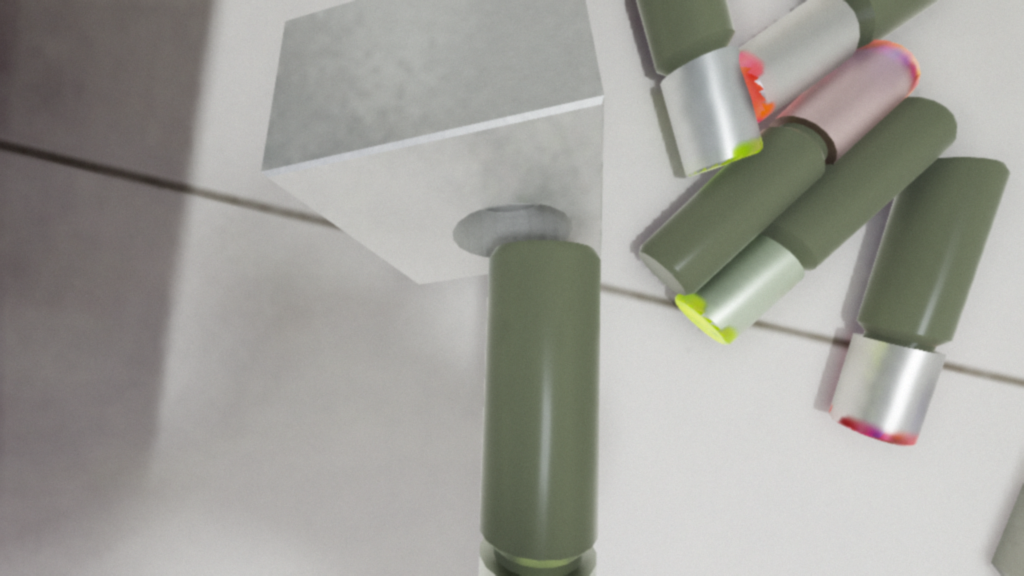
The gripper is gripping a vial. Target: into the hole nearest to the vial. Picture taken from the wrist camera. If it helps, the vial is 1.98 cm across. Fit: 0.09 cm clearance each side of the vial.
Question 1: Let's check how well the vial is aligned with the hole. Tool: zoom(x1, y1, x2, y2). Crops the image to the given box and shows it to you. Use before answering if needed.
zoom(260, 46, 790, 576)
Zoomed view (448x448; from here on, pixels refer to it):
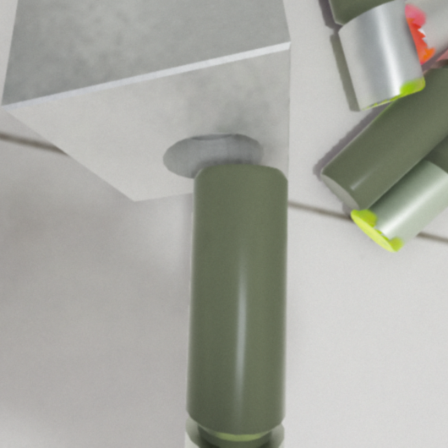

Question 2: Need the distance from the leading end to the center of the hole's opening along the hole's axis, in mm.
3.5 mm

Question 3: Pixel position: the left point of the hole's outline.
x=163, y=164

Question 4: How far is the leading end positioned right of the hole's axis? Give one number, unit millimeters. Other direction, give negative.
5.4

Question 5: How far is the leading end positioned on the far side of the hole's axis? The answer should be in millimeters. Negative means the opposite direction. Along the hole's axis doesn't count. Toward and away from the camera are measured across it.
0.6

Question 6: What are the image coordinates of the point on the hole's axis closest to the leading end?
x=214, y=174

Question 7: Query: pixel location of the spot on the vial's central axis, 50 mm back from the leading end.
x=234, y=420

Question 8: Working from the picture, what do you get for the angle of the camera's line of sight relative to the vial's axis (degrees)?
79°

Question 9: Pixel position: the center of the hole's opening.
x=213, y=159

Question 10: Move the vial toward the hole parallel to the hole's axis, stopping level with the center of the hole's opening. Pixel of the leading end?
x=238, y=158

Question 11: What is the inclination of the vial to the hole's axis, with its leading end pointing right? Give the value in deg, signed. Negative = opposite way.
7

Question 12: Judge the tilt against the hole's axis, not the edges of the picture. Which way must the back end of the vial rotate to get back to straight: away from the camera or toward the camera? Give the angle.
Toward the camera, 13°

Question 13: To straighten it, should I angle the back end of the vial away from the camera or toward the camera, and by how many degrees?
Toward the camera, 13 degrees

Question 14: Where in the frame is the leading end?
x=240, y=172
